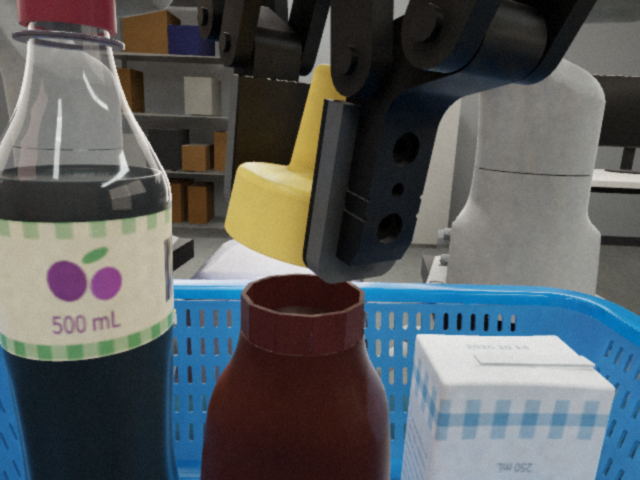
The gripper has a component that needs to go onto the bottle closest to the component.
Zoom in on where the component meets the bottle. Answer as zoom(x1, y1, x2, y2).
zoom(110, 30, 500, 420)
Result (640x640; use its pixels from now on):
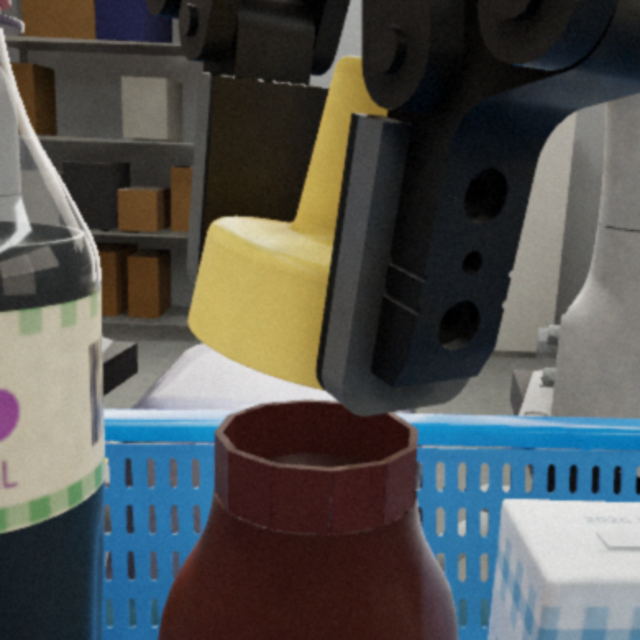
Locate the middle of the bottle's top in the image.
(318, 430)
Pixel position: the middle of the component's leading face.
(311, 348)
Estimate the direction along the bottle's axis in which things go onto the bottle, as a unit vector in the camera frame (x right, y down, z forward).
[-0.04, 0.97, 0.24]
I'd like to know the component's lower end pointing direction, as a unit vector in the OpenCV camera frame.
[-0.26, 0.93, 0.25]
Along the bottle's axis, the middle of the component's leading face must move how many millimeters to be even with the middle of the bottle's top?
15 mm
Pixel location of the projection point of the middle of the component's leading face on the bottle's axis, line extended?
(320, 345)
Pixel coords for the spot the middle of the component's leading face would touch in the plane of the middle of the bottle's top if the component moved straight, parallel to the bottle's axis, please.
(308, 435)
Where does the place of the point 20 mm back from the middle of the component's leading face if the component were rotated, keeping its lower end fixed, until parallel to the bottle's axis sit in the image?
(315, 224)
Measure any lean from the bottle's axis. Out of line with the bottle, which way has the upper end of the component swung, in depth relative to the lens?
Toward the lens
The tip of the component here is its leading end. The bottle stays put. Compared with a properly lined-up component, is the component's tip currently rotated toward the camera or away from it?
The tip is rotated 2° away from the camera.
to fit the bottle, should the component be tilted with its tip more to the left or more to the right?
right
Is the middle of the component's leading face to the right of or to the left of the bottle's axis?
Left
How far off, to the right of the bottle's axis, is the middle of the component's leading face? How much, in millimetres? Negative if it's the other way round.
-2
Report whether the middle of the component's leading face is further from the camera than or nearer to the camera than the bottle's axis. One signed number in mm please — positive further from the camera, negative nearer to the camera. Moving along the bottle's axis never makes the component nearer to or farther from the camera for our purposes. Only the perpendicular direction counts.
-2
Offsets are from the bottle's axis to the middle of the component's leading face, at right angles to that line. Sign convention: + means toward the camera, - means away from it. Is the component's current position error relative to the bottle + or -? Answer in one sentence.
The error is +.
